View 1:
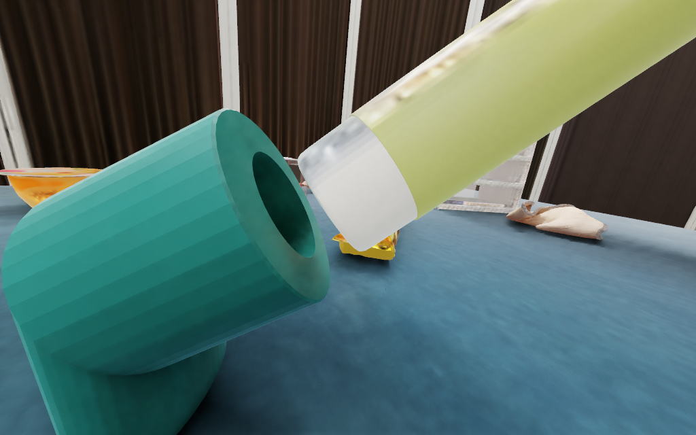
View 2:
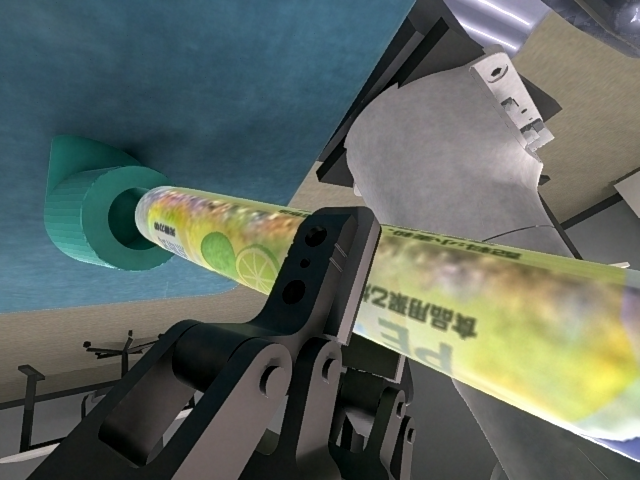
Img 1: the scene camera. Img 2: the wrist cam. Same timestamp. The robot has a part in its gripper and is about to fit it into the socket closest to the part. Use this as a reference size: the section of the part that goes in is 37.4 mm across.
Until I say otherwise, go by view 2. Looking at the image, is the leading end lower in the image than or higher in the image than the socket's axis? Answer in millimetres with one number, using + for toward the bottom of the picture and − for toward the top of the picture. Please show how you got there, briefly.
Leading end at x=164, y=214, socket at x=141, y=219
Gap along the axis ≈ 13.0 mm
Pushed straight in, it lands at x=153, y=214
Its miss has a component of 4.8 px toward the top of the picture
Scale that way ≈ 1.59 px/mm
Offset = 4.8 / 1.59 = 3.0 mm
=> -3.0
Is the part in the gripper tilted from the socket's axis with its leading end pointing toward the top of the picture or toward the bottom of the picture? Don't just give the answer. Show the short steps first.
Leading end at x=164, y=214
50 mm back along its center line: x=208, y=228
If it were straight, that would be at x=217, y=216
The difference has a component of 12.5 px toward the bottom of the picture
At about 1.9 px/mm, that's 12.5 / 1.9 = 6.6 mm
Its back end leans asin(6.6 / 50) = 8° that way, so its leading end points toward the top of the picture
=> Up
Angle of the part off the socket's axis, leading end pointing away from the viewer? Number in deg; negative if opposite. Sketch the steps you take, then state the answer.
Leading end at x=164, y=214
50 mm back along its center line: x=208, y=228
If it were straight, that would be at x=217, y=216
The difference has a component of 8.1 px toward the viewer
At about 1.57 px/mm, that's 8.1 / 1.57 = 5.2 mm
Its back end leans asin(5.2 / 50) = 6° that way, so its leading end points away from the viewer
=> 6
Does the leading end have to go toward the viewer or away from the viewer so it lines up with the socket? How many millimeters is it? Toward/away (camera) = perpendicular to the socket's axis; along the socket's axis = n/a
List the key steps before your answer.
View 2: leading end at x=164, y=214, socket at x=141, y=219
View 1: leading end at x=328, y=206, socket at x=288, y=205
Let g be the gap along the axis, d the offset away from view 2's camera, and s the offset downward in view 2
s ≈ -3.0 mm
In view 2 it looks 12.3 mm out along the axis: 0.46 g + 0.89 d + 0.01 s = 12.3
In view 1 it looks 10.9 mm out along the axis: 0.96 g - 0.26 d - 0.1 s = 10.9
Solving: g = 13.0 mm, d = 7.1 mm
=> Toward, 7.1 mm
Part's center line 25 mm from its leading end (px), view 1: x=395, y=161
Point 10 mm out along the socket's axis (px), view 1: x=315, y=193
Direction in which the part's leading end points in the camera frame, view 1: [-0.83, 0.55, 0.05]
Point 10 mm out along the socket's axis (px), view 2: x=150, y=219
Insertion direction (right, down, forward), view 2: [-0.83, -0.06, 0.55]
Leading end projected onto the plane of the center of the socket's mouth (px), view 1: x=292, y=223
